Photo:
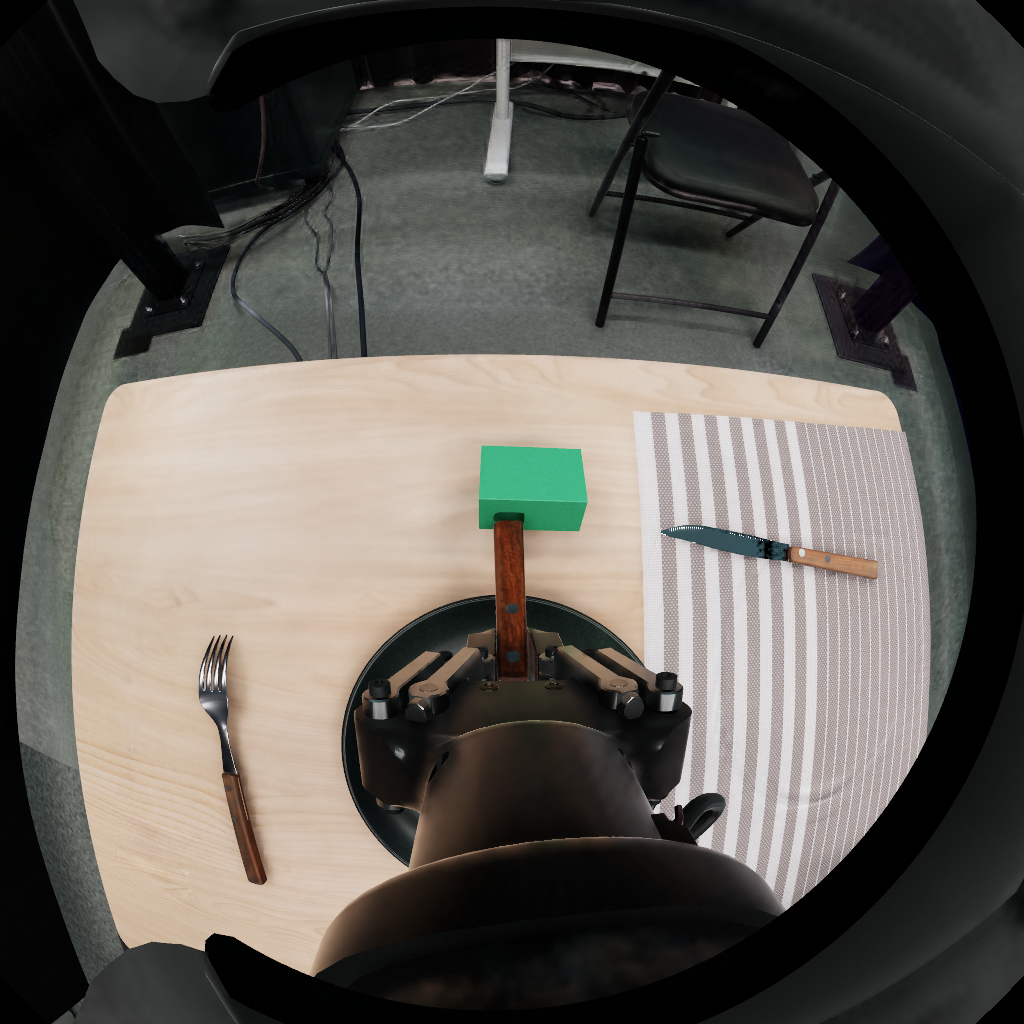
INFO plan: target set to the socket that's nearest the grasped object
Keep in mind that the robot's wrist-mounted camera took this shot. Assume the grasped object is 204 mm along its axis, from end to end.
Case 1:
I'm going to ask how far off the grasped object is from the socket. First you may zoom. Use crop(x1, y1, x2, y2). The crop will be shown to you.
crop(420, 470, 600, 650)
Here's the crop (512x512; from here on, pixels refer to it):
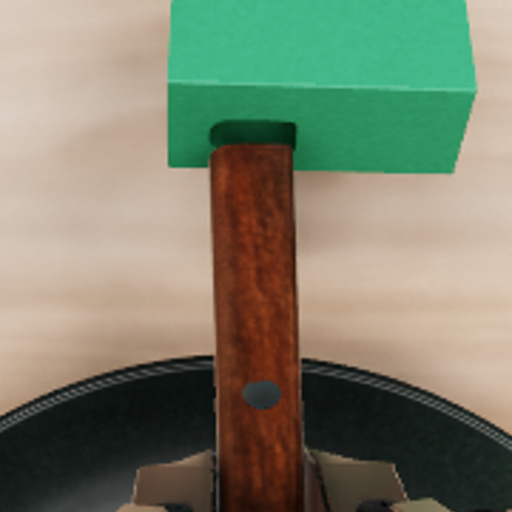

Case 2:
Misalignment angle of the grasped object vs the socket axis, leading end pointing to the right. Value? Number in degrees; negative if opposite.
-1

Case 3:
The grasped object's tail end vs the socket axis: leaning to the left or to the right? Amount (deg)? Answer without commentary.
Right, 1 deg

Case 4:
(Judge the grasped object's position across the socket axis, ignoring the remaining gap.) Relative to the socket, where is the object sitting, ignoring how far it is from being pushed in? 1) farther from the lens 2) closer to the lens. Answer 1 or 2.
1

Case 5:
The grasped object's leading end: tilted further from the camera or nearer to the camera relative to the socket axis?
Further
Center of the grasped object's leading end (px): (250, 158)
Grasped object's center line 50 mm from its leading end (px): (257, 358)
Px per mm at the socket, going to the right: 4.9
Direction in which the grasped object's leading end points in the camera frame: [-0.03, -0.70, 0.72]
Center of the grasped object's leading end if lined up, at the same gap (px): (253, 148)
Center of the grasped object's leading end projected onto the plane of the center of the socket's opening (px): (250, 147)
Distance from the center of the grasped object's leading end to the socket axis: 3.4 mm
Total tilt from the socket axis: 9 deg
